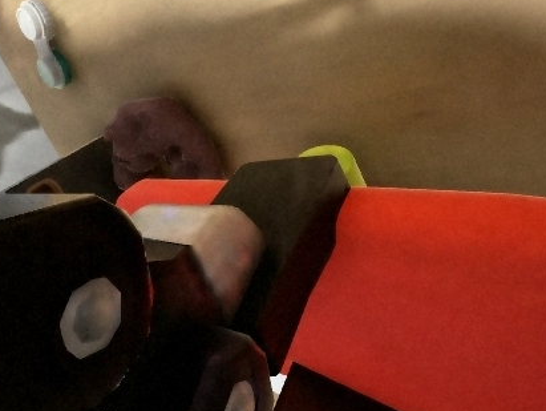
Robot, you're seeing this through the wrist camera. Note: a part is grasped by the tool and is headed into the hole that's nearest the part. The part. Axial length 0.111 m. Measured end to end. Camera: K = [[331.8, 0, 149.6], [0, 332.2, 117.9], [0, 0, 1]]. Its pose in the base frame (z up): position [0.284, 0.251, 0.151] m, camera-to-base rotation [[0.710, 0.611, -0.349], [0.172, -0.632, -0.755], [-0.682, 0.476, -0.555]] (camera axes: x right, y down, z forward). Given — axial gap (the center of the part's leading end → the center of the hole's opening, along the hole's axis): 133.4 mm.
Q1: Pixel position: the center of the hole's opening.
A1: [54, 213]
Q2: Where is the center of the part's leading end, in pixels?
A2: [155, 237]
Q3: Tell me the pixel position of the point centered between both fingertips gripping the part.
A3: [331, 254]
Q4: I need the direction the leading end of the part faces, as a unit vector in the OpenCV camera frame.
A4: [-0.57, 0.14, 0.81]
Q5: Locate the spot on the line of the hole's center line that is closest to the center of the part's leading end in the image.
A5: [158, 221]
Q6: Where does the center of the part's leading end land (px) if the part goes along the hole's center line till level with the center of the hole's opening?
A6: [51, 221]
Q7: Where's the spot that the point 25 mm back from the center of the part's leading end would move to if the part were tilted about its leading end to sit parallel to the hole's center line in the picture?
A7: [201, 244]
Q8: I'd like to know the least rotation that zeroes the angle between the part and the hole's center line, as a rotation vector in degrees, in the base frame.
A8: [0, 0, 5]
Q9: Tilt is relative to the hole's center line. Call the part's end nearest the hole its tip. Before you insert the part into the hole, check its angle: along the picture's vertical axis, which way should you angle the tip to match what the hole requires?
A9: Down
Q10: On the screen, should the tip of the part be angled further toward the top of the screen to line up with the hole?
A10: No
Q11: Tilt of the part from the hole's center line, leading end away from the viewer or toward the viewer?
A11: Toward
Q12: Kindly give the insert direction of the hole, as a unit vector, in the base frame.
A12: [-0.53, -0.85, 0.00]
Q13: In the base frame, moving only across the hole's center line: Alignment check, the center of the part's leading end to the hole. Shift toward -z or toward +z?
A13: -z
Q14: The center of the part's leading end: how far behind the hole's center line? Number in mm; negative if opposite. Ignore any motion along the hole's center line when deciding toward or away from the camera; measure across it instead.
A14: -0.9
